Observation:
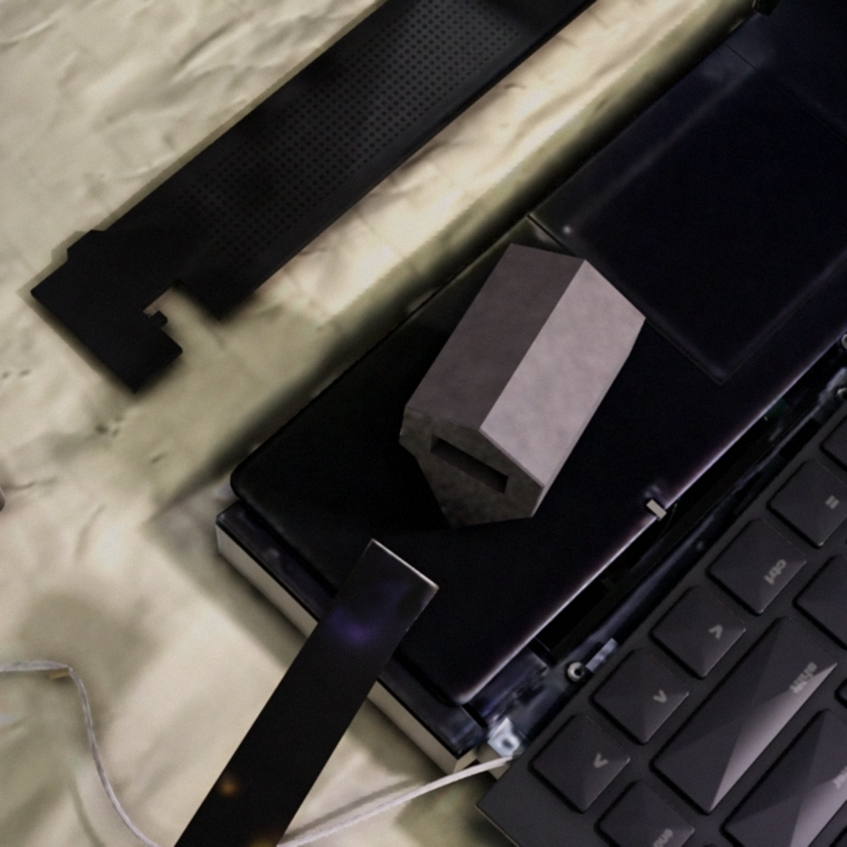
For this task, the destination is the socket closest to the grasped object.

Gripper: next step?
Roll the grasped object 8° counterclockwise, as seen from its rear end. Then slide it straight in.
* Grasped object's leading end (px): (404,565)
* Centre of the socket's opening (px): (468,464)
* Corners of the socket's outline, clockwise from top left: (432,433), (509,477), (503,494), (428,451)
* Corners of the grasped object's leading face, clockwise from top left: (372,538), (443,584), (435,592), (365,547)
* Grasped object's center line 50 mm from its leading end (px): (270,777)
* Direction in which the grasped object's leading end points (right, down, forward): [0.51, -0.79, 0.34]
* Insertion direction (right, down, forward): [0.50, -0.78, 0.37]
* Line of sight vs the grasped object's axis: 74°
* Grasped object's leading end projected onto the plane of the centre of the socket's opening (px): (468,463)
